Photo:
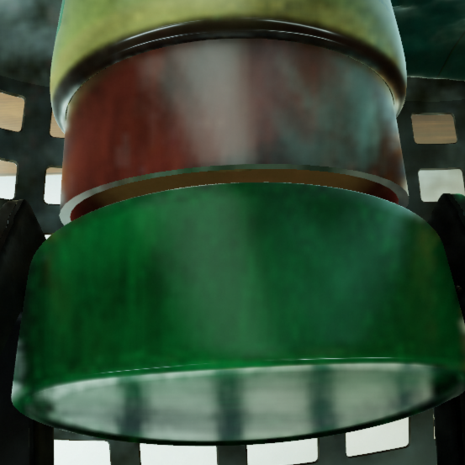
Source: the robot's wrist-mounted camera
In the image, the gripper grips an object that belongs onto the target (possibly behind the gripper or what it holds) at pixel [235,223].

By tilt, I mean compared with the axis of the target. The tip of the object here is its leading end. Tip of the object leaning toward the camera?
No
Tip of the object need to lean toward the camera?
Yes
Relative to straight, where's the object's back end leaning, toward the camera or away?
It's leaning toward the camera.
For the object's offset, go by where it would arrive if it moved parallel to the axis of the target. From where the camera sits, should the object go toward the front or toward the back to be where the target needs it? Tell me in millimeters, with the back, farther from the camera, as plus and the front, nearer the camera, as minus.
+2 mm
